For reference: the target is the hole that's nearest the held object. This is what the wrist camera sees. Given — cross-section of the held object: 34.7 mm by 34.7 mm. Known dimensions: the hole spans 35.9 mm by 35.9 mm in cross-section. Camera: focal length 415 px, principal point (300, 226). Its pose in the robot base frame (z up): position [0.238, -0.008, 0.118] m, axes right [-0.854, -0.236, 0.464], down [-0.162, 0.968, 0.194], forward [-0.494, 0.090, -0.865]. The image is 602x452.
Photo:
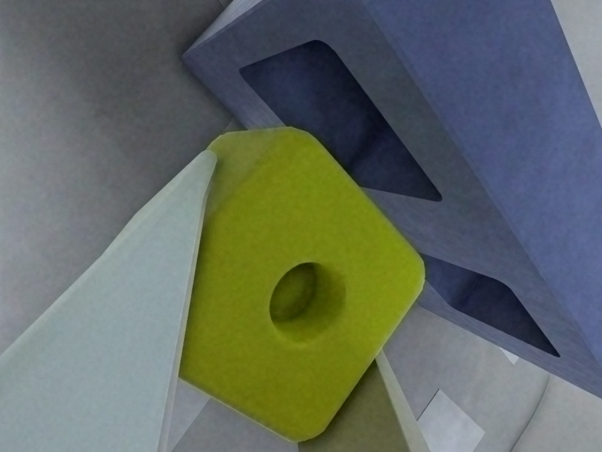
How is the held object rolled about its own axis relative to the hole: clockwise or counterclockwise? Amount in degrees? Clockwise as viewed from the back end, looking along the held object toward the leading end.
1.5° counterclockwise

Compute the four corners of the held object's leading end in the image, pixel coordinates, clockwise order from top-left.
(223, 127), (306, 117), (440, 271), (330, 233)

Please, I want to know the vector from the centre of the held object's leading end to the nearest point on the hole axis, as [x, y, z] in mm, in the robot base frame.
[2.8, -1.5, -6.2]

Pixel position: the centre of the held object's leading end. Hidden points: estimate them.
(322, 192)

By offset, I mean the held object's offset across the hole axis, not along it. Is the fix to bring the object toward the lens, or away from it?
Away from the lens, 4.2 mm.

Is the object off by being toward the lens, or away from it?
Toward the lens, 4.2 mm.

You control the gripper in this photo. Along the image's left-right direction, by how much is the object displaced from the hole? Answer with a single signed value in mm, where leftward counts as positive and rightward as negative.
-5.6 mm

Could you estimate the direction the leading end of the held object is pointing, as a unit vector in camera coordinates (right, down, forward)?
[0.61, -0.77, 0.17]

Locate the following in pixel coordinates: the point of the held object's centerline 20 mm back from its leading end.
(251, 282)

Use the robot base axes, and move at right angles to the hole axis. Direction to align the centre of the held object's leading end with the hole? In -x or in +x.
+x

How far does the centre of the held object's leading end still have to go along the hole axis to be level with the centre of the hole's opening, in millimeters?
11.8 mm

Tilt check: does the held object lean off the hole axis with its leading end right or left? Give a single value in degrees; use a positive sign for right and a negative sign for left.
-0.1

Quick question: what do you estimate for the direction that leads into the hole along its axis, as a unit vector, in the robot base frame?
[-0.48, -0.88, 0.00]

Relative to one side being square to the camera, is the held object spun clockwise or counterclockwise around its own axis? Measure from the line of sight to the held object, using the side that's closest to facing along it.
Clockwise

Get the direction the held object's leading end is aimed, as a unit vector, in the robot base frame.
[-0.48, -0.88, -0.02]

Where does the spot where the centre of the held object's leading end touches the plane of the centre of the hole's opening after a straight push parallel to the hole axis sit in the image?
(361, 143)

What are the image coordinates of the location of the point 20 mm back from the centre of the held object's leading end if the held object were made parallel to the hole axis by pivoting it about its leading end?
(251, 282)

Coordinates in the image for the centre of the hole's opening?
(332, 131)

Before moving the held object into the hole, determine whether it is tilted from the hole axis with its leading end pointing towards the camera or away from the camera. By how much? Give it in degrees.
1.0° away
